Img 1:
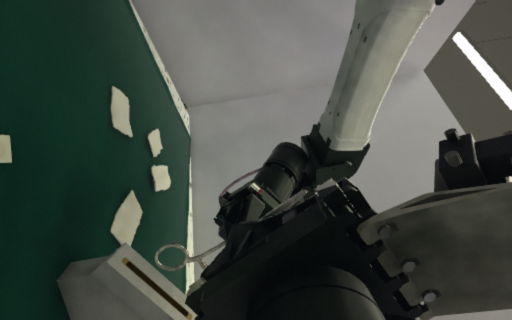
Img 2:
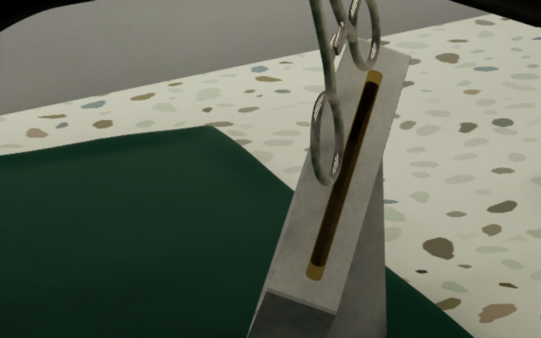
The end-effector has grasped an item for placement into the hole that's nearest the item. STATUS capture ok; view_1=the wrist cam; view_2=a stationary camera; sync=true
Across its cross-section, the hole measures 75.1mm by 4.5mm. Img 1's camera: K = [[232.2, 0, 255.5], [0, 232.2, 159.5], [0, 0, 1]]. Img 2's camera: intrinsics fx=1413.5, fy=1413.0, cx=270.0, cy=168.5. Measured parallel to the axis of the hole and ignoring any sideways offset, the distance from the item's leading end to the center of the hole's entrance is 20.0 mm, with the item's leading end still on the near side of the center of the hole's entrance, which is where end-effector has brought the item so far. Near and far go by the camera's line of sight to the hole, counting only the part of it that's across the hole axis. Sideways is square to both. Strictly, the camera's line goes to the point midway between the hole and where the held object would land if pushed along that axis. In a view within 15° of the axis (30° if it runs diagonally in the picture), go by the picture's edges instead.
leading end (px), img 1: (177, 285)
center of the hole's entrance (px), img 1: (158, 289)
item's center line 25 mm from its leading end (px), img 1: (199, 268)
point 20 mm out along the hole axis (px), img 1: (169, 284)
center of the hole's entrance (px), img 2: (346, 169)
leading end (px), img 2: (355, 115)
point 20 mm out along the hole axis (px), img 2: (361, 135)
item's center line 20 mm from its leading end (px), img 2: (342, 68)
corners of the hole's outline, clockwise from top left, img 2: (366, 79), (379, 84), (323, 268), (309, 263)
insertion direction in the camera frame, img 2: [-0.19, 0.53, 0.83]
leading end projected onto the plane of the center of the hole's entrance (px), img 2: (340, 150)
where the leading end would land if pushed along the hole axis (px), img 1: (166, 290)
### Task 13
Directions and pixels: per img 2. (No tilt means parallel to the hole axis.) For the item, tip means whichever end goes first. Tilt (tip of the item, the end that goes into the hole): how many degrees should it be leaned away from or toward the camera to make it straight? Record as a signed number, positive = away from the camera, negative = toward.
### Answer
3°
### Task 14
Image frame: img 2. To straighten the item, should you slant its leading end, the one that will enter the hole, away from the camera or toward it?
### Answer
away
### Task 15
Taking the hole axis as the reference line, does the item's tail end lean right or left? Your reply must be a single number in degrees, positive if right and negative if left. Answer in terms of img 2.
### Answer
-27
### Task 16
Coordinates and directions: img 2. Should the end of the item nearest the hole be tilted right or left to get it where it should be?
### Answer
left
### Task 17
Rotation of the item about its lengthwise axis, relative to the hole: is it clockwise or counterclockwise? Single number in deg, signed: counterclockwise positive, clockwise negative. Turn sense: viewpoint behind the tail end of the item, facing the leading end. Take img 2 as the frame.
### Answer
0
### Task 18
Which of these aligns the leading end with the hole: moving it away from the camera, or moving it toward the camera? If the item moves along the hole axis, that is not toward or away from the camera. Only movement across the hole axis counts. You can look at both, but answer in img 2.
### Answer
toward
